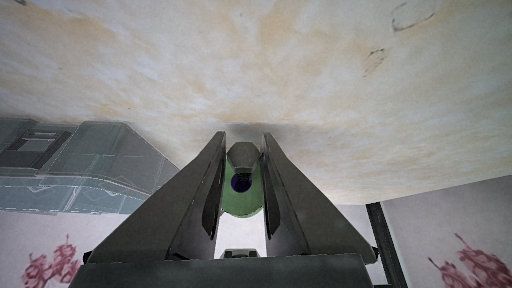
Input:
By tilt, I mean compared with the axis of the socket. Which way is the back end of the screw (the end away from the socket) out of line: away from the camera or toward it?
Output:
Away from the camera

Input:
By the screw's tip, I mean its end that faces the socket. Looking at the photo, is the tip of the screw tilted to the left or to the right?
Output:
To the left.

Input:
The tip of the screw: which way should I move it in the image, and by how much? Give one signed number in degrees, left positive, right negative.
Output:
-3.2°

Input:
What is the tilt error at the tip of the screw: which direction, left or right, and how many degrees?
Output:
Left, 3.2°

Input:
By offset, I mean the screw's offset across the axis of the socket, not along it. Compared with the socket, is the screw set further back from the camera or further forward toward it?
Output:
Further back

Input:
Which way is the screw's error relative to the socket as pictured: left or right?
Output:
Right
